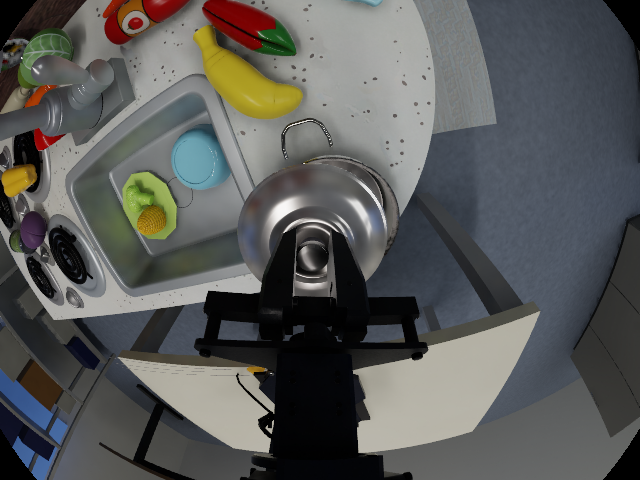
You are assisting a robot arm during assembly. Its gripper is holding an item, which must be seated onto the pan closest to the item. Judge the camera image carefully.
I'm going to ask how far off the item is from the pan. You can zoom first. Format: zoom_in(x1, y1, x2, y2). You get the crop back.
zoom_in(200, 80, 490, 370)
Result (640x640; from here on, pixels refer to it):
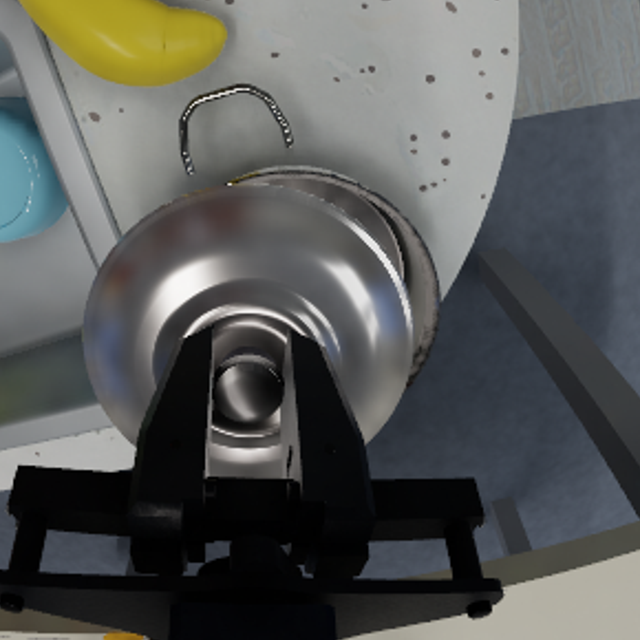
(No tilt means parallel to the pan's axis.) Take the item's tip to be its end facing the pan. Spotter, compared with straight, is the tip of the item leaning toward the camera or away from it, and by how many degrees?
Away from the camera, 4°
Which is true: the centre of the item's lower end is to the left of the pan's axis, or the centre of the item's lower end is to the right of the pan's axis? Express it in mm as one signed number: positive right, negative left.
-12.6
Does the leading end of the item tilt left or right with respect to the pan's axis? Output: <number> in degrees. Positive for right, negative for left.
-4
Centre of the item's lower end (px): [248, 352]
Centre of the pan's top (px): [292, 319]
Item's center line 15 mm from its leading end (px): [248, 376]
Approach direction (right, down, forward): [0.05, -0.49, 0.87]
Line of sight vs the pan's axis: 26°
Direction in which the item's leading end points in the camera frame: [-0.02, -0.43, 0.90]
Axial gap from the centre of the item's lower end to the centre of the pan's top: 23.0 mm
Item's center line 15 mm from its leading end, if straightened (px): [244, 379]
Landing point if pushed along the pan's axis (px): [253, 318]
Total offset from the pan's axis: 12.6 mm
